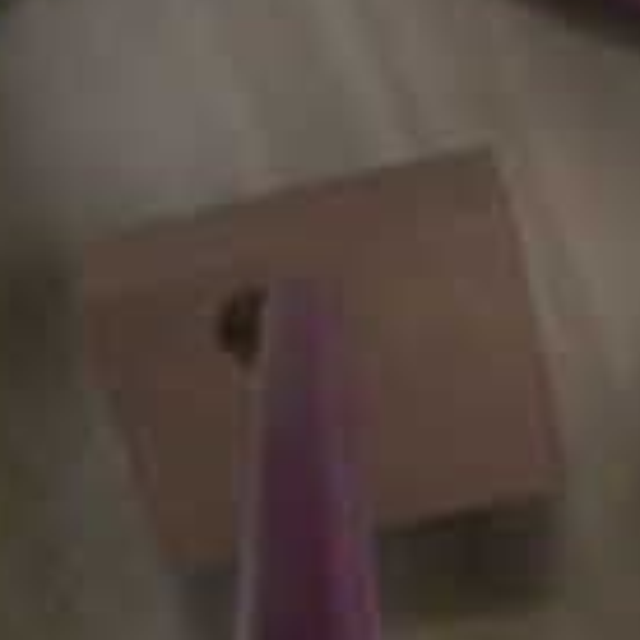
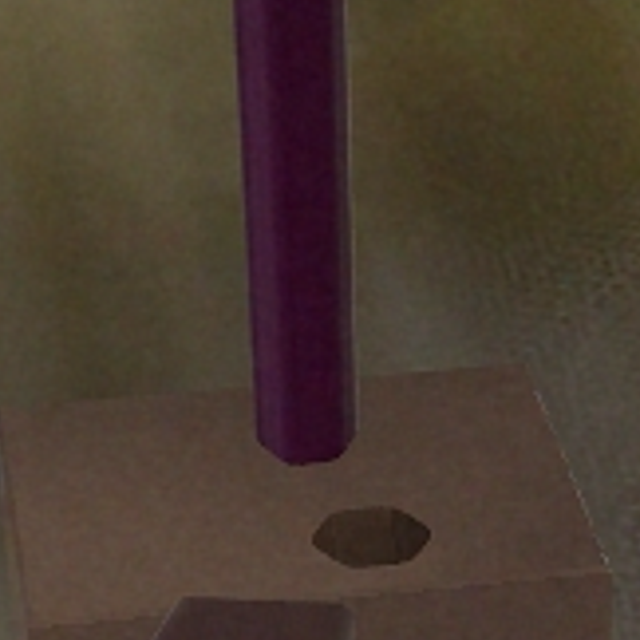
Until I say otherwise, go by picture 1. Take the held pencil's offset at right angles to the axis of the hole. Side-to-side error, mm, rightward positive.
4 mm
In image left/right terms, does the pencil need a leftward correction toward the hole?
Yes
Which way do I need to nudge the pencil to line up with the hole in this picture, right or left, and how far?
Left, 4 mm
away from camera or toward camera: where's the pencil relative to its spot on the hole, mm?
toward camera, 8 mm
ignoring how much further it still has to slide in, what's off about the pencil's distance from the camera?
it's too close
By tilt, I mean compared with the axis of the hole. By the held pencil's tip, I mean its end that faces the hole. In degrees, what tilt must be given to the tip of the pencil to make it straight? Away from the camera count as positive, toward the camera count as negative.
-9°
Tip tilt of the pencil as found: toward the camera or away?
As found, the tip is tilted 9° away from the camera.
